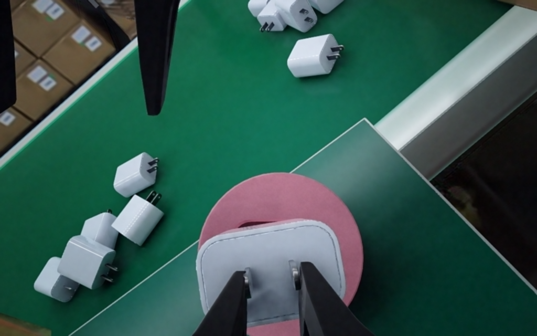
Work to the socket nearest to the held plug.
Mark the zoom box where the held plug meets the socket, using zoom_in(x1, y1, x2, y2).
zoom_in(160, 86, 410, 336)
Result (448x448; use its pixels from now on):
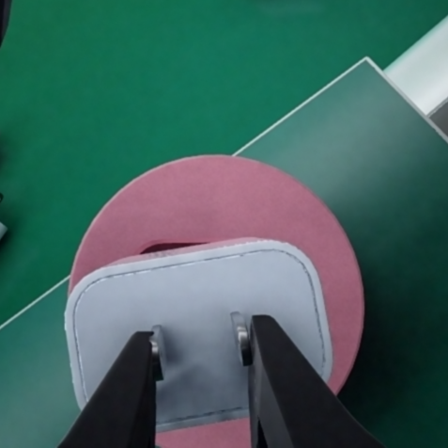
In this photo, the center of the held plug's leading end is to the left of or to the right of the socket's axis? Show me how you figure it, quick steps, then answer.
Leading end at (196, 309), socket at (216, 301)
Gap along the axis ≈ 34.2 mm
Pushed straight in, it lands at (195, 306)
Its miss has a component of 20.6 px left
Scale that way ≈ 3.83 px/mm
Offset = 20.6 / 3.83 = 5.4 mm
So: left
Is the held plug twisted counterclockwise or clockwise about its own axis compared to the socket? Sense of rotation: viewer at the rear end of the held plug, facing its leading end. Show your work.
Across its leading end, its midline runs from (100, 325) to (291, 293)
Matched to the socket, that would run from (99, 310) to (293, 307)
So it's rolled about 9° counterclockwise
So: counterclockwise
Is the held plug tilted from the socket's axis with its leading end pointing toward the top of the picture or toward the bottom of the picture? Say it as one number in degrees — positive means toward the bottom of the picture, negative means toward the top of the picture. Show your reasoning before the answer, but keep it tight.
Leading end at (196, 309)
50 mm back along its center line: (199, 345)
If it were straight, that would be at (198, 317)
The difference has a component of 28.0 px toward the bottom of the picture
At about 6.84 px/mm, that's 28.0 / 6.84 = 4.1 mm
Its rear end leans asin(4.1 / 50) = 5° that way, so its leading end points toward the top of the picture
So: -5
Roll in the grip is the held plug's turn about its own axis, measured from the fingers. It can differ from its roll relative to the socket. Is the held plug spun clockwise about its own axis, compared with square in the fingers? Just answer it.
no
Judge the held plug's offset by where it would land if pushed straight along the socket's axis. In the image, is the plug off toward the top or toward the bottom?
Bottom
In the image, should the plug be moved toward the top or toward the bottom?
Top
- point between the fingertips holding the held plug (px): (202, 354)
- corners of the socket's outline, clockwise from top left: (125, 239), (304, 237), (309, 364), (125, 367)
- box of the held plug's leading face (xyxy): [96, 238, 296, 382]
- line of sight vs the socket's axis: 2°
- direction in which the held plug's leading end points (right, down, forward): [-0.01, 0.11, 0.99]
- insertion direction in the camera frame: [0.00, 0.19, 0.98]
